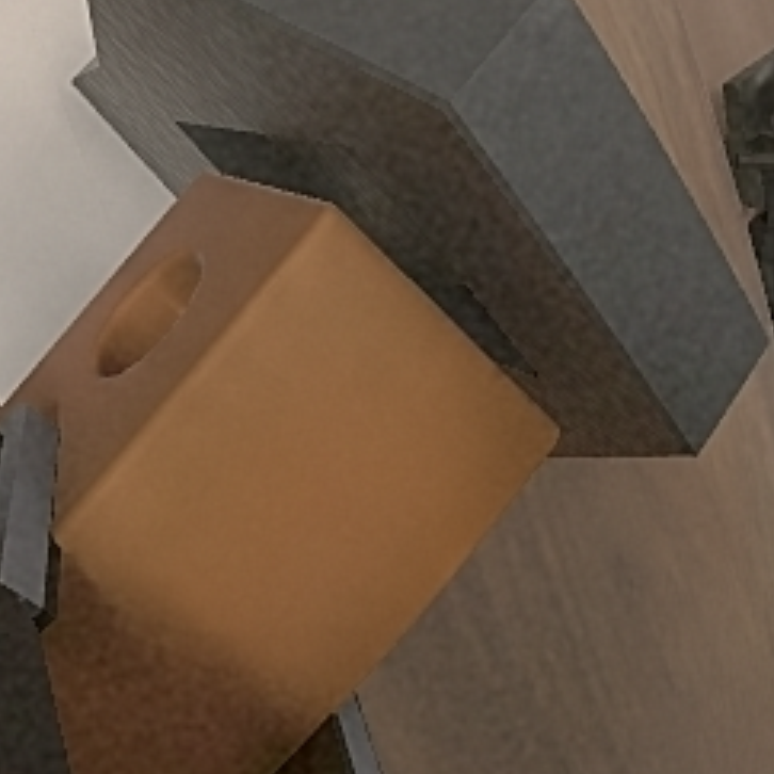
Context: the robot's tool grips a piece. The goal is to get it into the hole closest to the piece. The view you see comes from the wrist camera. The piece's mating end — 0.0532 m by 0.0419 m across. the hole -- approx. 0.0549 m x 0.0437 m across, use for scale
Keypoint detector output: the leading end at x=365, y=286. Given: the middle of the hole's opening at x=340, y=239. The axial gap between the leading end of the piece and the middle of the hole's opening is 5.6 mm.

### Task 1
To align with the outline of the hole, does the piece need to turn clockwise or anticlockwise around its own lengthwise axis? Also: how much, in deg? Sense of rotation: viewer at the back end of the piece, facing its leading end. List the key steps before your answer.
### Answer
Across its leading end, its midline runs from x=256, y=180 to x=461, y=378
Matched to the hole, that would run from x=264, y=182 to x=452, y=373
So it's rolled about 7° anticlockwise
Final answer: Clockwise, 7°
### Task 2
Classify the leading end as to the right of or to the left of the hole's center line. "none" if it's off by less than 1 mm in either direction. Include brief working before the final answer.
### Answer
Leading end at x=365, y=286, hole at x=340, y=239
Gap along the axis ≈ 5.6 mm
Pushed straight in, it lands at x=392, y=254
Its miss has a component of 48.7 px to the right
Scale that way ≈ 7.19 px/mm
Offset = 48.7 / 7.19 = 6.8 mm
Final answer: Right
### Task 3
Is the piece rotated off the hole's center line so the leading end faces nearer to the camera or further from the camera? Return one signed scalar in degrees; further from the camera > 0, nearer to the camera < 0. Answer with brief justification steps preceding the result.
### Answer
If it were straight, the piece would be seen about 76° from end-on
It's seen about 82° from end-on
Its back end leans 82 - 76 = 6° further from the camera, so its leading end points nearer to the camera
Final answer: -6
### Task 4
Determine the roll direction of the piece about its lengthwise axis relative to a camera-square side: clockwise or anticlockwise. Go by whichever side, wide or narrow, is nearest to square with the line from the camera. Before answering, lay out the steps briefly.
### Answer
Across its leading end, its midline runs from x=256, y=180 to x=461, y=378
Square to the camera, that would run from x=246, y=184 to x=485, y=386
So it's rolled about 25° clockwise
Final answer: Clockwise
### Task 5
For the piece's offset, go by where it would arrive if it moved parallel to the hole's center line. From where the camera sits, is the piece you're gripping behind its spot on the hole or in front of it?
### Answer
In front
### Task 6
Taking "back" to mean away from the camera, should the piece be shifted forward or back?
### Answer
back
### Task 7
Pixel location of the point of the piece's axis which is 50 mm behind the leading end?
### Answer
x=114, y=569
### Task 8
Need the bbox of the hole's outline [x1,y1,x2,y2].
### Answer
[173, 120, 540, 378]
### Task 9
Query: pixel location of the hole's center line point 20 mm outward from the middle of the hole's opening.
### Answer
x=249, y=342
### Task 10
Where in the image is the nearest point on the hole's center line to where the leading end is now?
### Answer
x=315, y=268
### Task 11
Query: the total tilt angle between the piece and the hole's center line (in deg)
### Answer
5°
